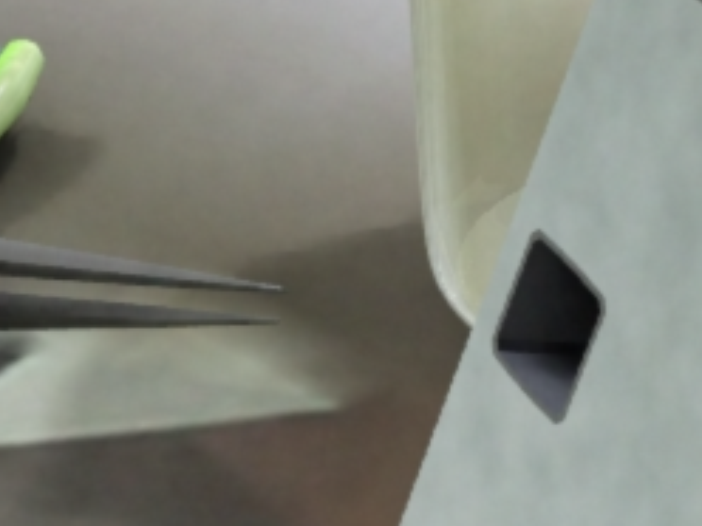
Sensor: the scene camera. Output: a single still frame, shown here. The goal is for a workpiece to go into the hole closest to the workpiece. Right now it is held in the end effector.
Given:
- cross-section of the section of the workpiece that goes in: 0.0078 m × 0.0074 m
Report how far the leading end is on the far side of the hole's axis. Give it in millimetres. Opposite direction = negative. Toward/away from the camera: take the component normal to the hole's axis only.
-3

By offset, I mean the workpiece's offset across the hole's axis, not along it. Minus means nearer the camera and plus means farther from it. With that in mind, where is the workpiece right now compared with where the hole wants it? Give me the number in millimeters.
-3 mm

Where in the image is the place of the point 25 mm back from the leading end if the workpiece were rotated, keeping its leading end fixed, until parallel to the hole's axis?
(27, 289)

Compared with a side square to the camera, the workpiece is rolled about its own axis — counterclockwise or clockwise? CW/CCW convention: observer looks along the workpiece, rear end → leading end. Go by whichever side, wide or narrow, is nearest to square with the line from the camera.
clockwise

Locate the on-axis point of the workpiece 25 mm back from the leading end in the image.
(33, 286)

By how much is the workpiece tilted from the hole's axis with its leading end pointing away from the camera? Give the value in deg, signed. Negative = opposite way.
3

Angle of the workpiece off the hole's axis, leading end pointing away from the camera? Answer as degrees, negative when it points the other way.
3

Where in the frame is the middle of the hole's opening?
(547, 326)

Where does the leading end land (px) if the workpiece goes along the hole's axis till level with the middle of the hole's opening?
(562, 324)

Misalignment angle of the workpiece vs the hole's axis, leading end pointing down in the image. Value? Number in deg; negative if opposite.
1

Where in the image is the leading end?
(282, 306)

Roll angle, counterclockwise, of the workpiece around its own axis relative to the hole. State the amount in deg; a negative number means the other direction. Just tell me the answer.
5

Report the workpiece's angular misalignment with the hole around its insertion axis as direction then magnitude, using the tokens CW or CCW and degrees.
CCW 5

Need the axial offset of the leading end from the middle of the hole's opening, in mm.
31 mm

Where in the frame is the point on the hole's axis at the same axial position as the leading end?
(268, 308)

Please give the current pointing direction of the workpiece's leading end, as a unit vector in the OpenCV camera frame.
[0.77, 0.00, 0.63]
